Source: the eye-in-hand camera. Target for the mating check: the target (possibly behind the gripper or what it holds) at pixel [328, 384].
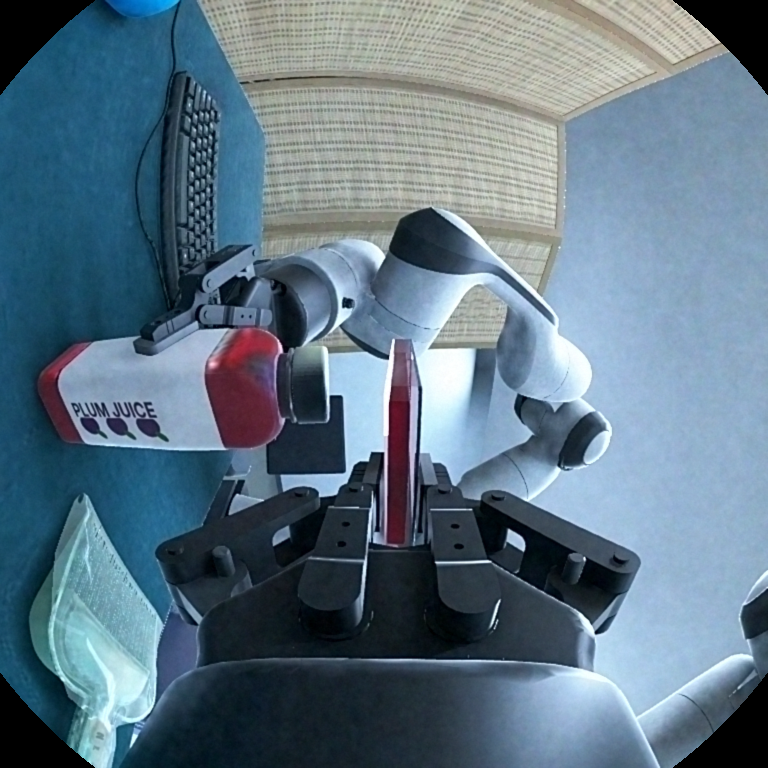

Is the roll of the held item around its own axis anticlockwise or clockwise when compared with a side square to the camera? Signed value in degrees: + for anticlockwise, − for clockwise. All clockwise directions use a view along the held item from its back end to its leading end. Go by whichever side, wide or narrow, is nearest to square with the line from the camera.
23
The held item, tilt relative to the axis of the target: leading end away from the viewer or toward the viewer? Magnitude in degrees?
11° away
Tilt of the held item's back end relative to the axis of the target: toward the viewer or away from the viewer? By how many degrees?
11° toward
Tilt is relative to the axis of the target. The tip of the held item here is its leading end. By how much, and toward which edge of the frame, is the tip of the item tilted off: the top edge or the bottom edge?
3° toward the top edge
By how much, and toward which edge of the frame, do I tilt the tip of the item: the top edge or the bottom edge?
3° toward the bottom edge
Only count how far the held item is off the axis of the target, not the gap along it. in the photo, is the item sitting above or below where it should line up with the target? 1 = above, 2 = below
2
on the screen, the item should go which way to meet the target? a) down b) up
b
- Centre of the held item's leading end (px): (389, 427)
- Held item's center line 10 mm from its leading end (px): (407, 428)
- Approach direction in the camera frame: [-0.99, 0.02, -0.14]
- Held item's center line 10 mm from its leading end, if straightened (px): (406, 427)
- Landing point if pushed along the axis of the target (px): (329, 430)
